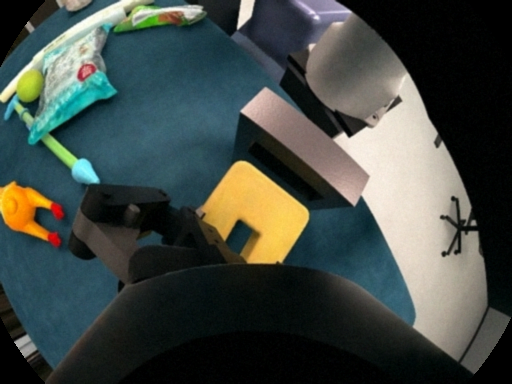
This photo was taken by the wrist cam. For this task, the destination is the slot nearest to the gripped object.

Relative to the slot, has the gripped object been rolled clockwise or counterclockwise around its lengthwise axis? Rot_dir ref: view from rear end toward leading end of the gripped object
Clockwise

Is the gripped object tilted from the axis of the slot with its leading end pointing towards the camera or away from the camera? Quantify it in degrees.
2° towards

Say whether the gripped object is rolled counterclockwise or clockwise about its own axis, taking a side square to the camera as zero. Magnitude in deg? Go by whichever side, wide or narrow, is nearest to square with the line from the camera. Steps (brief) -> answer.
Across its leading end, its midline runs from (242,162) to (302,209)
Square to the camera, that would run from (241,164) to (304,209)
So it's rolled about 11° clockwise
So: 11° clockwise

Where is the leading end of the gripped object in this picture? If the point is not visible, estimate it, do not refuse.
(273,187)

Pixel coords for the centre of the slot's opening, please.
(284,173)

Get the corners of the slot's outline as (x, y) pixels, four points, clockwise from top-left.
(252,138), (325,198), (309,201), (247,151)

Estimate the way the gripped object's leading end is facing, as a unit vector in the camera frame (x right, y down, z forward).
[0.58, -0.80, 0.16]

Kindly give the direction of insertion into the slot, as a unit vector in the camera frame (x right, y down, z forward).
[0.60, -0.78, 0.20]

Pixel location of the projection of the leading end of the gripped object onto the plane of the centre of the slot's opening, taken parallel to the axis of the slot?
(283,173)

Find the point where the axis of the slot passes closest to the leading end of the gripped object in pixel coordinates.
(273,187)

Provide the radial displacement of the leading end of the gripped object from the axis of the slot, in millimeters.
0.3
